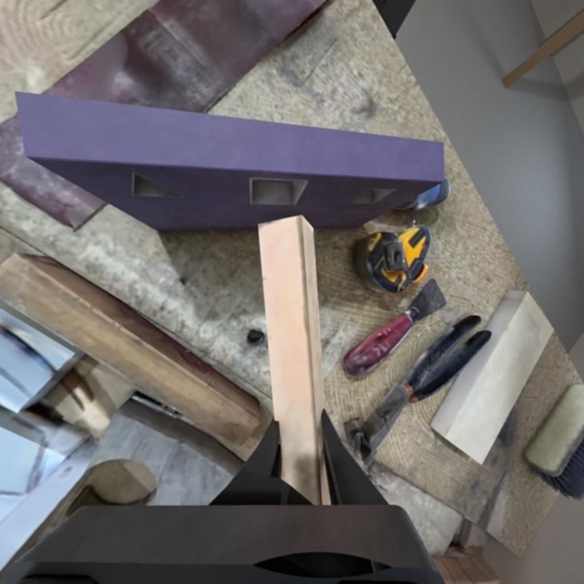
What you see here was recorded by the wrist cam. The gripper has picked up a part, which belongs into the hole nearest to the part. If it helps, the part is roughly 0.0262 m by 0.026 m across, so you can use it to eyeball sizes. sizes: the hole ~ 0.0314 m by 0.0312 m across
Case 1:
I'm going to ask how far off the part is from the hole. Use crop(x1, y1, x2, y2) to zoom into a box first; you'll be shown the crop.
crop(60, 100, 420, 460)
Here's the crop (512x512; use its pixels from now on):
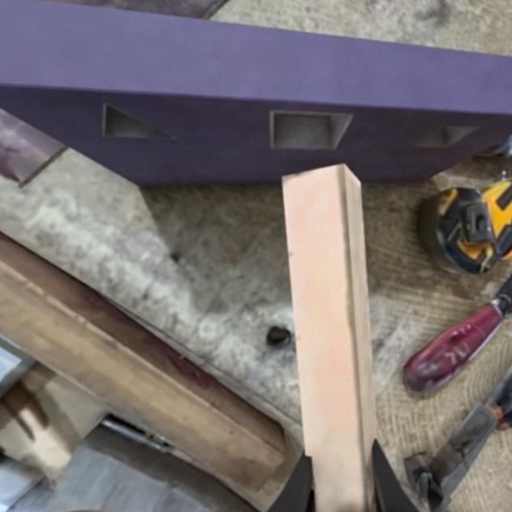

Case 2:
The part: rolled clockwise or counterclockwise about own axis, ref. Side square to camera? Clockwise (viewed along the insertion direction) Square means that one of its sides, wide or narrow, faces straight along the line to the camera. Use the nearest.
Counterclockwise

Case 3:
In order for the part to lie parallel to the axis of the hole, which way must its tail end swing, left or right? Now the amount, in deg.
0°

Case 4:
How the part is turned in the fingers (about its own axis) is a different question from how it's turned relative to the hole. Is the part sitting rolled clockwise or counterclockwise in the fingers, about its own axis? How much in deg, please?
17° counterclockwise

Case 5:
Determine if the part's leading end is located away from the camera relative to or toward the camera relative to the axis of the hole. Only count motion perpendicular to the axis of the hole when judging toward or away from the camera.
Toward

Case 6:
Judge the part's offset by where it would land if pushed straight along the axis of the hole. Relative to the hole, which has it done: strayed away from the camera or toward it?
toward

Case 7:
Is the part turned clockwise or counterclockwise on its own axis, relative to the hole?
Counterclockwise
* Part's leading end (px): [323, 179]
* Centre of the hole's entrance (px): [307, 133]
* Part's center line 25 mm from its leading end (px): [328, 237]
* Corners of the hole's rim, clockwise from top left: [273, 112], [349, 116], [332, 148], [273, 147]
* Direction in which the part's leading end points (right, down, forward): [-0.08, -1.00, -0.06]
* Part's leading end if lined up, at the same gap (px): [312, 187]
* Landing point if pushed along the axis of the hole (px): [319, 121]
